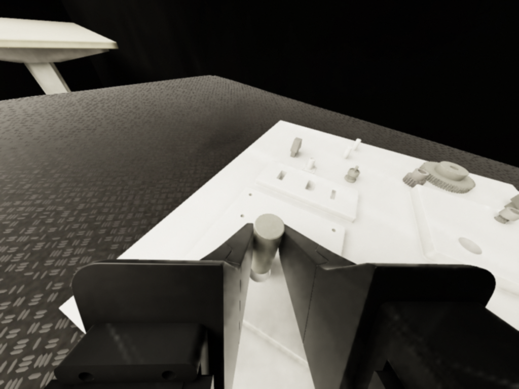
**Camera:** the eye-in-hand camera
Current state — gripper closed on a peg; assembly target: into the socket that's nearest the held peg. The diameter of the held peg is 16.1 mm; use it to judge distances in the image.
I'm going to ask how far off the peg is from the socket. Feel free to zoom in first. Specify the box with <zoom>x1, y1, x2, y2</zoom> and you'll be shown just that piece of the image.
<zoom>200, 210, 300, 310</zoom>
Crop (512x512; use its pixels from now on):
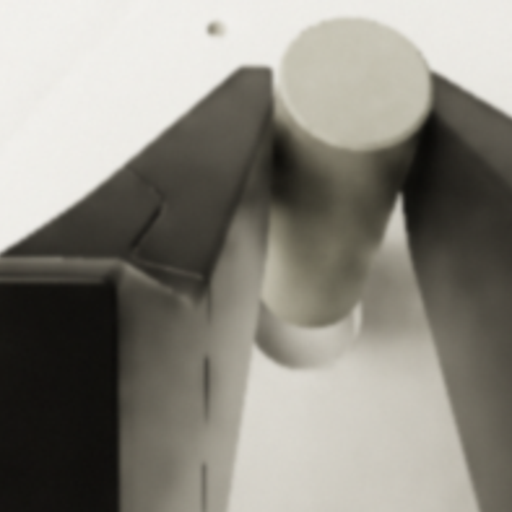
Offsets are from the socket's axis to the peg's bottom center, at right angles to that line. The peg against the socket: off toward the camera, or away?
away
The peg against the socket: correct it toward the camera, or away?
toward the camera
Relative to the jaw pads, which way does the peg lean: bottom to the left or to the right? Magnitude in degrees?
Left, 2°
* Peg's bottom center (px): [310, 271]
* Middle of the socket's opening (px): [303, 306]
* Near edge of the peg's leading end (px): [297, 328]
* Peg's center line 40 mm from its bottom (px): [345, 125]
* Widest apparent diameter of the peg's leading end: 115 px
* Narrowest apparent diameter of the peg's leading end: 109 px
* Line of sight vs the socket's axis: 21°
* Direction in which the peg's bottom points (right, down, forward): [-0.09, 0.69, 0.72]
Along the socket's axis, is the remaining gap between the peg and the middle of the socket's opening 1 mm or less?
No
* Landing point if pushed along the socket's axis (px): [305, 292]
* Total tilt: 1°
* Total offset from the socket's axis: 2 mm
